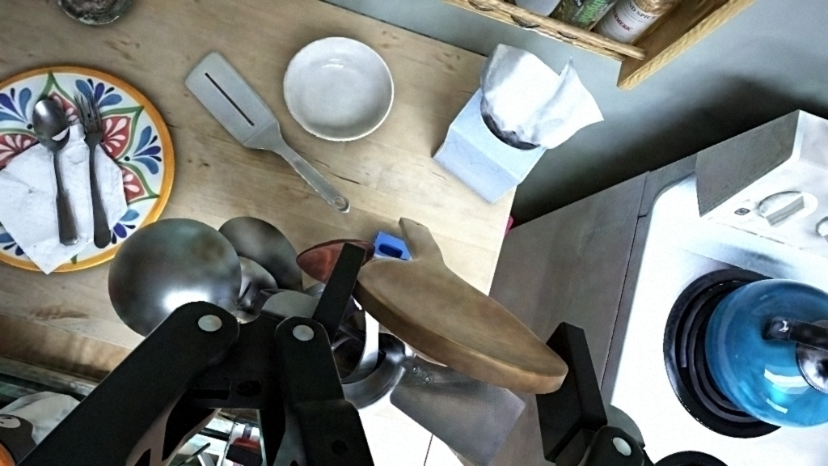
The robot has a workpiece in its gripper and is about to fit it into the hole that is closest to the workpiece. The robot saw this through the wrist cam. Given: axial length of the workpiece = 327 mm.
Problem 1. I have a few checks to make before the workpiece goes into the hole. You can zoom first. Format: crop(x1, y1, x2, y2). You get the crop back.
crop(370, 170, 470, 270)
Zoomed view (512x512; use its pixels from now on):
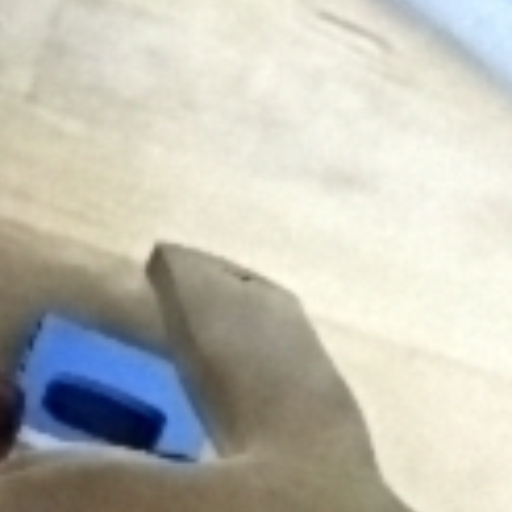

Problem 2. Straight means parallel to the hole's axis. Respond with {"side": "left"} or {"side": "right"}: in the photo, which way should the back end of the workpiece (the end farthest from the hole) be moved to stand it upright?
{"side": "right"}

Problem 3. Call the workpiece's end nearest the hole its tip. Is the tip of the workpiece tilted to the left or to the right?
The tip is tilted to the right.

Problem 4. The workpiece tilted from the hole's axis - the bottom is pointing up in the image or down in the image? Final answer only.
Up

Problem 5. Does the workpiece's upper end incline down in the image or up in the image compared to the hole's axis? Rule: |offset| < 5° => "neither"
Down

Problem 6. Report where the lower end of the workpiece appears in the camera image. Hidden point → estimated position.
[221, 281]

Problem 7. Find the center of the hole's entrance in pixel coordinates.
[104, 411]

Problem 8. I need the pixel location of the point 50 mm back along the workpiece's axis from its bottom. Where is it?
[237, 314]

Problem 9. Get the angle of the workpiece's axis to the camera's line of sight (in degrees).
6.4°

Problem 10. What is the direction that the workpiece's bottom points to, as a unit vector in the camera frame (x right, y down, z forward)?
[-0.05, -0.11, 0.99]

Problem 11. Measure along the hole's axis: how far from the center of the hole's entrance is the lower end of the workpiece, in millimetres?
Can't tell exactly from nearly end-on: about 204 to 272 mm. A look from the side would help.

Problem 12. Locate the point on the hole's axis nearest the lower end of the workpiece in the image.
[224, 283]

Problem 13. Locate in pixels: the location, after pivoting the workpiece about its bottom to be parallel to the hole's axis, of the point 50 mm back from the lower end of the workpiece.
[265, 233]

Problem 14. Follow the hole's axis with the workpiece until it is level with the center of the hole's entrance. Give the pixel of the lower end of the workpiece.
[101, 410]
